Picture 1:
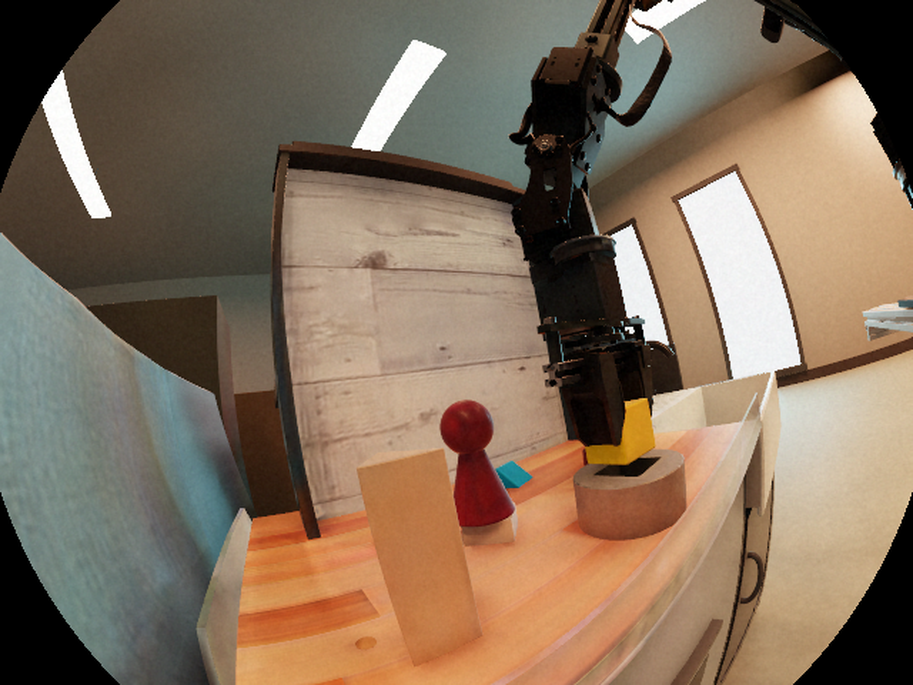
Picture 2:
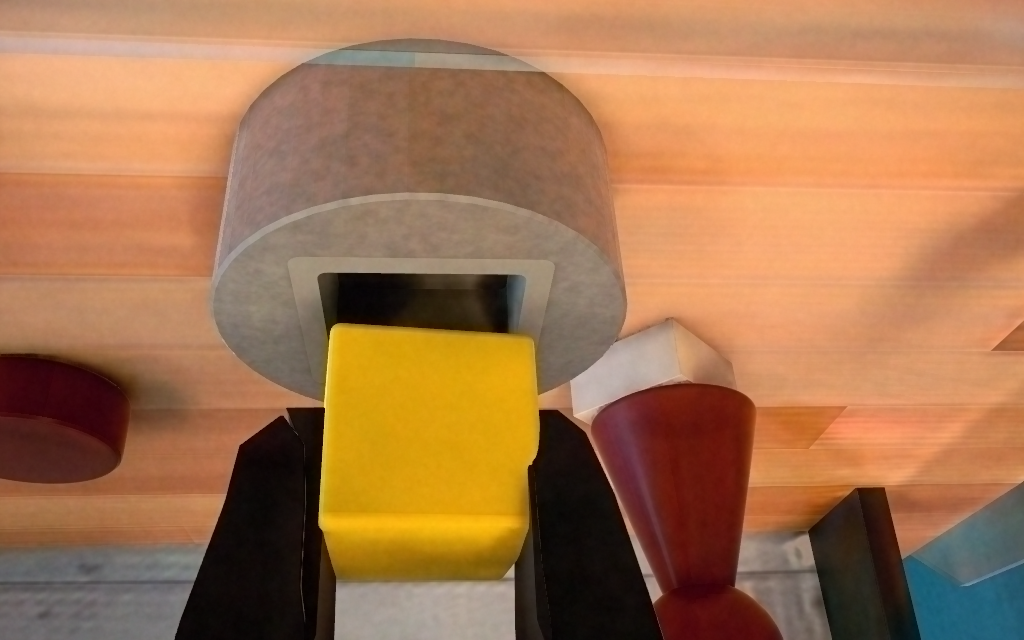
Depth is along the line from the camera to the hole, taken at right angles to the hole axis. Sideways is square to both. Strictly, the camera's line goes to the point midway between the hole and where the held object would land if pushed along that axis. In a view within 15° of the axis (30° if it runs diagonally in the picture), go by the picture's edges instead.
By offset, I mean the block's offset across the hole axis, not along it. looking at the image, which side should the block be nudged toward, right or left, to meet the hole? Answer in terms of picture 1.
right
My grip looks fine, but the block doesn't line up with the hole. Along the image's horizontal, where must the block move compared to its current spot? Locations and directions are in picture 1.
To the right of it.
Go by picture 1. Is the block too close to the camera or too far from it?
Too far
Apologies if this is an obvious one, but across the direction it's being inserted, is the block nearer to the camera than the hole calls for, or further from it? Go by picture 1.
further
